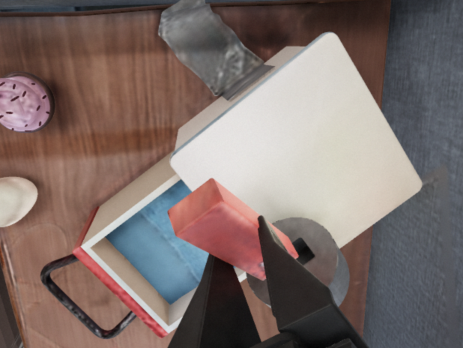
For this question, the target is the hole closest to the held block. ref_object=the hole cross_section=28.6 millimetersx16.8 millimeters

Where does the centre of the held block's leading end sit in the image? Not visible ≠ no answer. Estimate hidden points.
(275, 259)
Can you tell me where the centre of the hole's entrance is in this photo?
(289, 259)
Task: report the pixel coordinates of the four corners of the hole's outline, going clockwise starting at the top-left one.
(264, 263), (300, 236), (315, 256), (277, 284)
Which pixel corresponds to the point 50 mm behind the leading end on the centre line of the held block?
(234, 232)
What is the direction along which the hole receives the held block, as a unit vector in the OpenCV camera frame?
[0.43, 0.53, 0.73]
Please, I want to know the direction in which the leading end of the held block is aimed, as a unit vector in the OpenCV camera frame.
[0.51, 0.43, 0.75]
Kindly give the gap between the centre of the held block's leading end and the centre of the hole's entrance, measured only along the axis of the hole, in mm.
6.2 mm
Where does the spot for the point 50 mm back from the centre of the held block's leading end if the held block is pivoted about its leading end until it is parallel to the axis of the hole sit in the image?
(241, 222)
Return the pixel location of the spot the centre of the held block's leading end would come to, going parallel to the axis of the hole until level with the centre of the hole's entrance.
(279, 262)
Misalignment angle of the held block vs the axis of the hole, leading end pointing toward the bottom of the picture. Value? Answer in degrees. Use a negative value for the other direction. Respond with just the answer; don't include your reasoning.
-5
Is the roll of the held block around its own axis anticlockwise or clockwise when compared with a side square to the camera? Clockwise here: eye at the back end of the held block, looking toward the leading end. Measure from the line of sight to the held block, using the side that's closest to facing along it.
Clockwise
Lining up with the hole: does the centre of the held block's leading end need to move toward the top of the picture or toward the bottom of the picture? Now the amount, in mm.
Up, 0.7 mm
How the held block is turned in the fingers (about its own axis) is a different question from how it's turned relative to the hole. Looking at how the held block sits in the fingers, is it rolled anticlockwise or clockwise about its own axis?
Anticlockwise
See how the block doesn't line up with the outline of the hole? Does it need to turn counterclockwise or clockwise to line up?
counterclockwise
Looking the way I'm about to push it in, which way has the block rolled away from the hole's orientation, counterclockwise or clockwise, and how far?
Clockwise, 6°.
